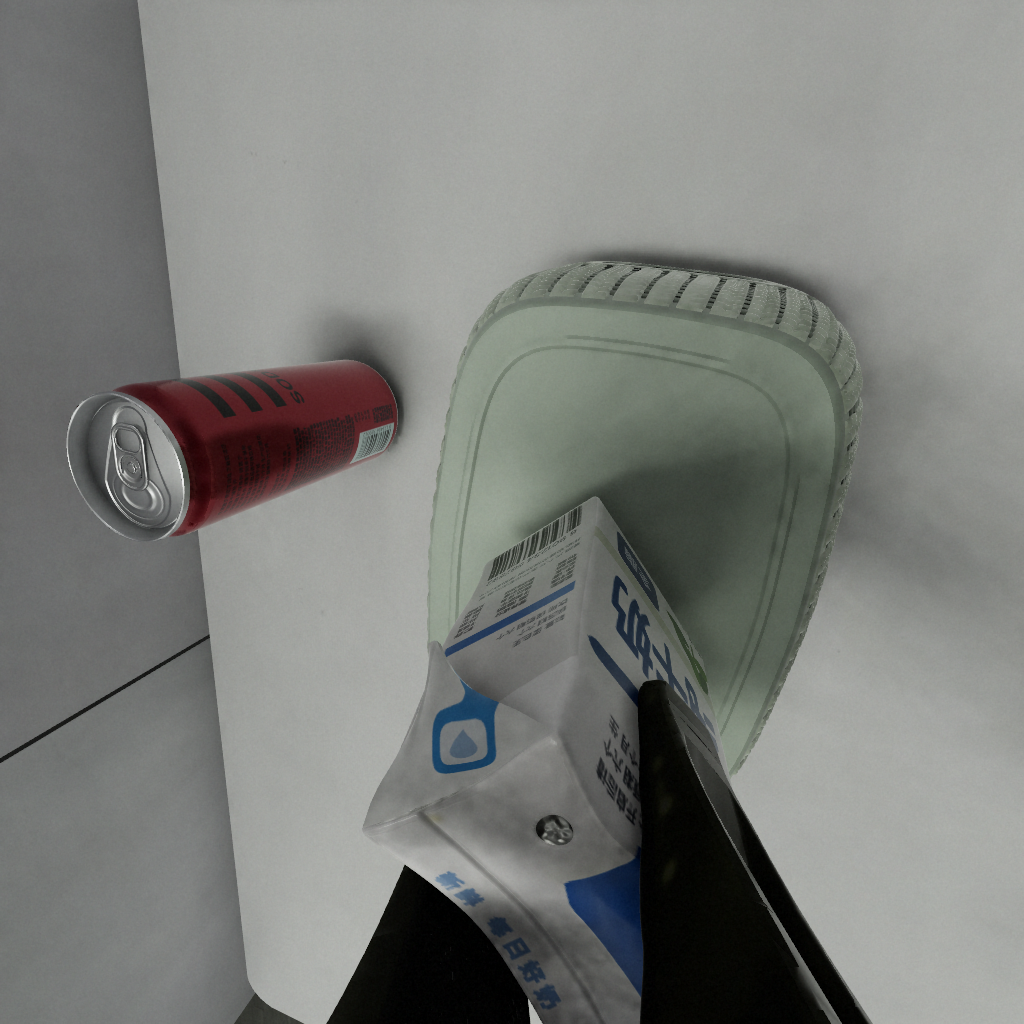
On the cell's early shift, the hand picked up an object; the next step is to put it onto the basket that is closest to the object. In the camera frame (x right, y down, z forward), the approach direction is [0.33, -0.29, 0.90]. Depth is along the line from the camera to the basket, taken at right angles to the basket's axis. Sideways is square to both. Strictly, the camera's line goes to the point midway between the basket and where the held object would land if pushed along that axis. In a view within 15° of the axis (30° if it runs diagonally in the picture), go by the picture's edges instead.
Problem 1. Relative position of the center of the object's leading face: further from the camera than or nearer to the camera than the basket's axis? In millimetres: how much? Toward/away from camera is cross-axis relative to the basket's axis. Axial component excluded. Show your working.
Leading end at (593, 606), basket at (597, 582)
Gap along the axis ≈ 16.0 mm
Pushed straight on, it lands at (603, 586)
Its miss has a component of 1.1 px further from the camera
Scale that way ≈ 2.6 px/mm
Offset = 1.1 / 2.6 = 0.4 mm
Answer: further, 0.4 mm

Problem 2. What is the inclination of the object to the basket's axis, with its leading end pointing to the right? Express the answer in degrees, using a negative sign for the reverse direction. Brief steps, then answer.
Leading end at (593, 606)
50 mm back along its center line: (583, 705)
If it were straight, that would be at (551, 694)
The difference has a component of 33.6 px to the right
At about 4.19 px/mm, that's 33.6 / 4.19 = 8.0 mm
Its back end leans asin(8.0 / 50) = 9° that way, so its leading end points to the left
Answer: -9
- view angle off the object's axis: 29 deg
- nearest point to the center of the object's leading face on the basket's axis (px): (587, 601)
